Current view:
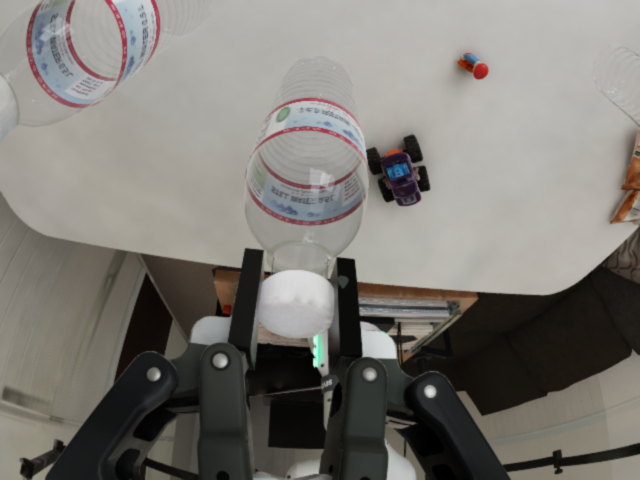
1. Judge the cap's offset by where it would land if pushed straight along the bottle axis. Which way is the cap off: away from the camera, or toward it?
toward
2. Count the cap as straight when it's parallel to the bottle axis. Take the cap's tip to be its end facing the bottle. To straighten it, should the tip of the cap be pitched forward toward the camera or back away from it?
The tip should be pitched forward toward the camera.
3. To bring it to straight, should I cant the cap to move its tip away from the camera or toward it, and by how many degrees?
Tip toward the camera, 10°
